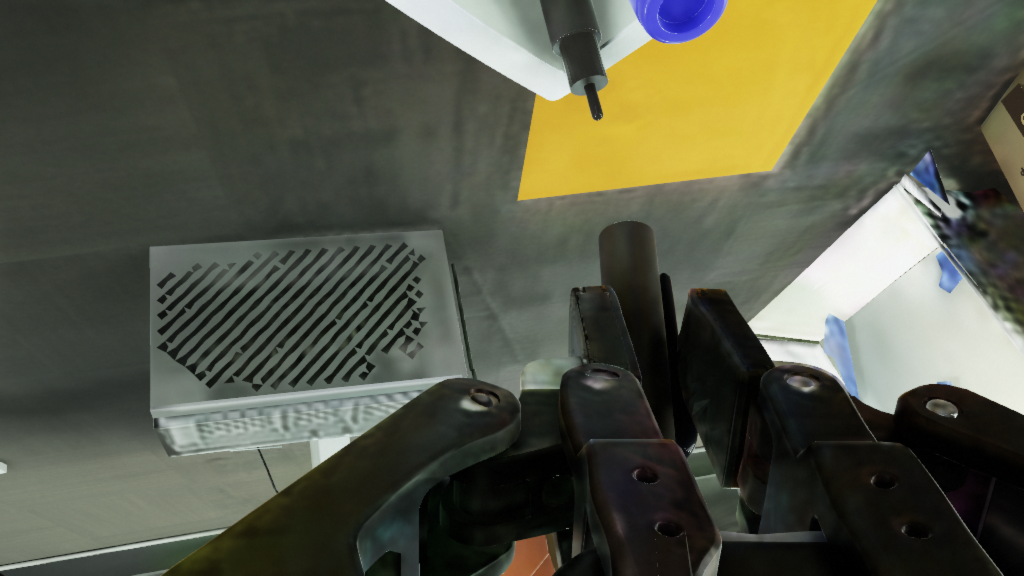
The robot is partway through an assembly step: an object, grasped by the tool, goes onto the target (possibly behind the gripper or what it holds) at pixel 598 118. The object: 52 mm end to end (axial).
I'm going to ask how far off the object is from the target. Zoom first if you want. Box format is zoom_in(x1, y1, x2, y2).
zoom_in(440, 60, 810, 430)
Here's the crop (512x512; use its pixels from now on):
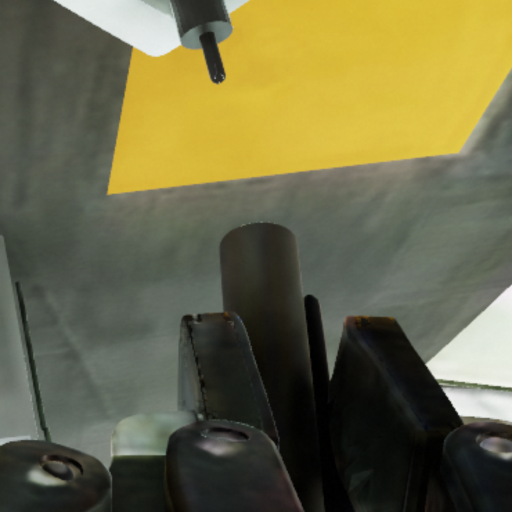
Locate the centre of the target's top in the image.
(219, 81)
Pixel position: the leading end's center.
(258, 244)
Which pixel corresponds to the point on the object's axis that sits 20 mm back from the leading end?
(267, 352)
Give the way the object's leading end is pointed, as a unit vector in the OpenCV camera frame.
[0.00, -0.84, 0.54]
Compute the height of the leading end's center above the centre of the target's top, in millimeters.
29.4 mm
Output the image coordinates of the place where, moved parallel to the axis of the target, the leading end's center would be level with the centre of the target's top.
(216, 95)
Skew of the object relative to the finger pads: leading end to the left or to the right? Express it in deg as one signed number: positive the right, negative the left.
0
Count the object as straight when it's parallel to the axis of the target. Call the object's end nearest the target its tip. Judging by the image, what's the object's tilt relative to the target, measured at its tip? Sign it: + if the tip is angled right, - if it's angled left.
8°
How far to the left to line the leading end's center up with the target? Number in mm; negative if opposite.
-1.1
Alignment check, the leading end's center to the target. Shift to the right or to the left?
Right
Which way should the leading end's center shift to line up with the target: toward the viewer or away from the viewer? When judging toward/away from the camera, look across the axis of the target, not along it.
Toward
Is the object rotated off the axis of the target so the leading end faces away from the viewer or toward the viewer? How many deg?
Away, 9°
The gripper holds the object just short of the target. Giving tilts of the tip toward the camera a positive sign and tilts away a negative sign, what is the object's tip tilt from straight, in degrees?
-9°
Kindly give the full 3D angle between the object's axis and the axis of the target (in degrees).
12°
